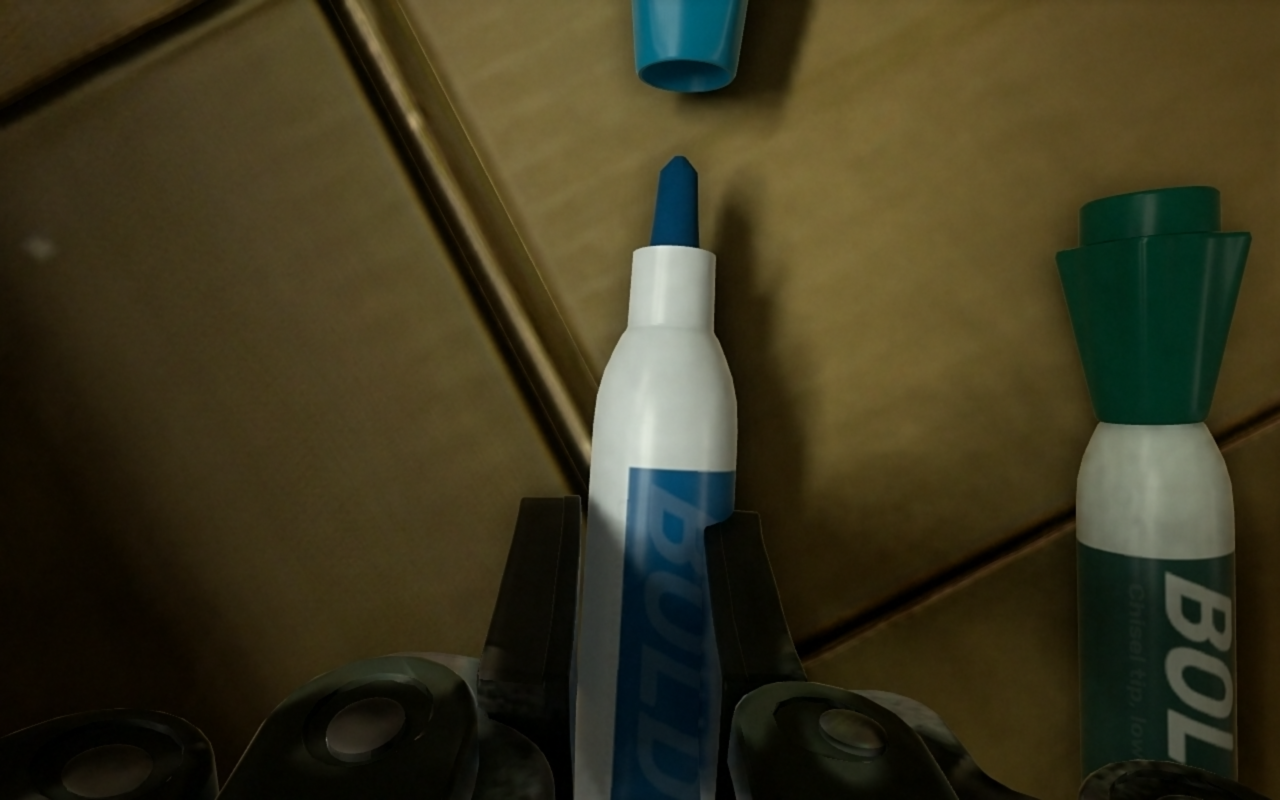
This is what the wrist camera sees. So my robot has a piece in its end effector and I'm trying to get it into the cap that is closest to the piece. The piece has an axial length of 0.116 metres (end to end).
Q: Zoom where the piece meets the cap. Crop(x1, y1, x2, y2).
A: crop(460, 0, 980, 520)
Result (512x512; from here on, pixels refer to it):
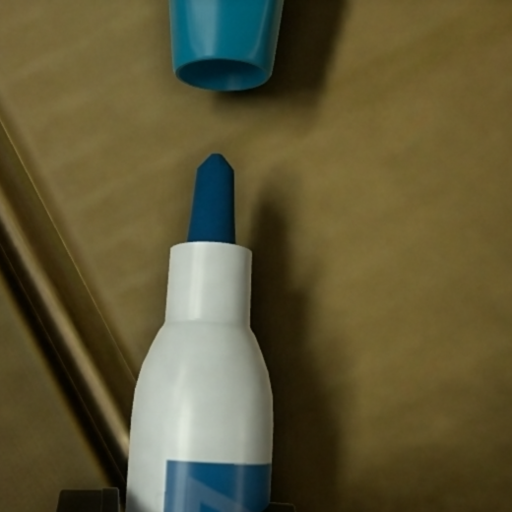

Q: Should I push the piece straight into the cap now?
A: No. Tilt the piece's tail end 6° to the far side, pivoting on its leading end. Move the piece 2 mm to the far side. Then slide it straight in.
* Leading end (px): (216, 155)
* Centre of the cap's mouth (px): (222, 75)
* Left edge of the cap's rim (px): (178, 74)
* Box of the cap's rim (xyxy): [179, 59, 266, 89]
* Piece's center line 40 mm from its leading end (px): (198, 478)
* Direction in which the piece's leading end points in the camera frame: [0.05, -1.00, 0.03]
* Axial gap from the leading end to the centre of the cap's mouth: 10 mm
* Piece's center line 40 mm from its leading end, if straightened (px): (200, 474)
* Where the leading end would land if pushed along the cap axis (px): (220, 68)
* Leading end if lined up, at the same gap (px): (218, 159)
